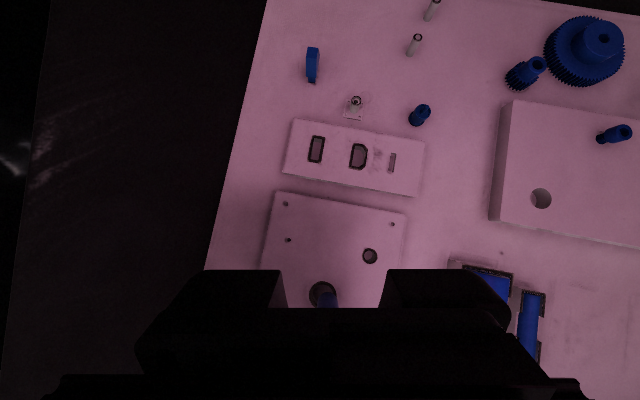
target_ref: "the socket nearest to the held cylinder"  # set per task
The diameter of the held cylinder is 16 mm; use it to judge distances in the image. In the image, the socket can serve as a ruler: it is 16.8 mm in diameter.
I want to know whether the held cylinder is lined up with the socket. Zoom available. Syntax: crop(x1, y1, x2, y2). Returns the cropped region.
crop(280, 240, 380, 340)
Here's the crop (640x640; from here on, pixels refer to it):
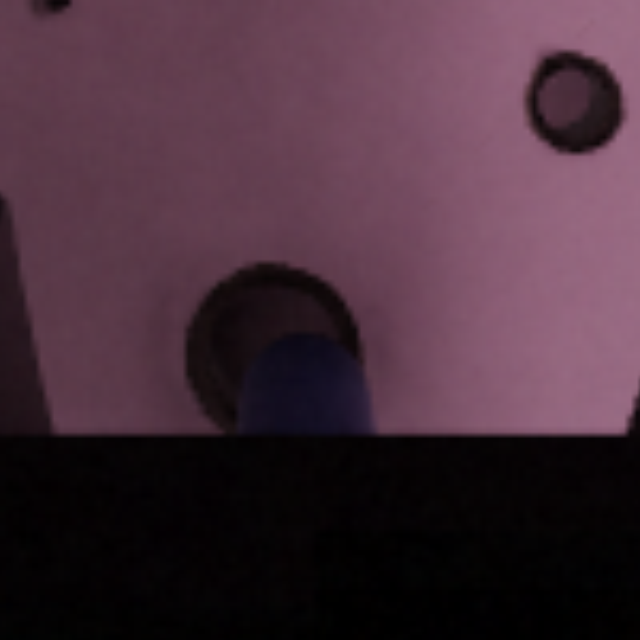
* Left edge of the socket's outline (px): [205, 356]
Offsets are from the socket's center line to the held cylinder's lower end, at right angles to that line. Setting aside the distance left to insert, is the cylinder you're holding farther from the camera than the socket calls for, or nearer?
Farther
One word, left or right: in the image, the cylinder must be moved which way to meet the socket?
left
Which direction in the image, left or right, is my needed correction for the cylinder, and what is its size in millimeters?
Left, 3.7 mm
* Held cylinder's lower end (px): [305, 398]
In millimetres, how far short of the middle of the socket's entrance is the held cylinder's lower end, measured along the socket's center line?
Unclear from this far: roughly 0 to 19 mm. A closer look would settle it.
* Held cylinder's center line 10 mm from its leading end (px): [306, 429]
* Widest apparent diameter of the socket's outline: 140 px
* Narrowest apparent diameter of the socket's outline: 134 px
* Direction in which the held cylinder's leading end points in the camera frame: [0.02, 0.10, 1.00]
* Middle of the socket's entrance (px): [273, 354]
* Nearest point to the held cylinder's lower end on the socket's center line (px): [273, 366]
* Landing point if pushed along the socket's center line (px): [304, 386]
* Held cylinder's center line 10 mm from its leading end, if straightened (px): [307, 429]
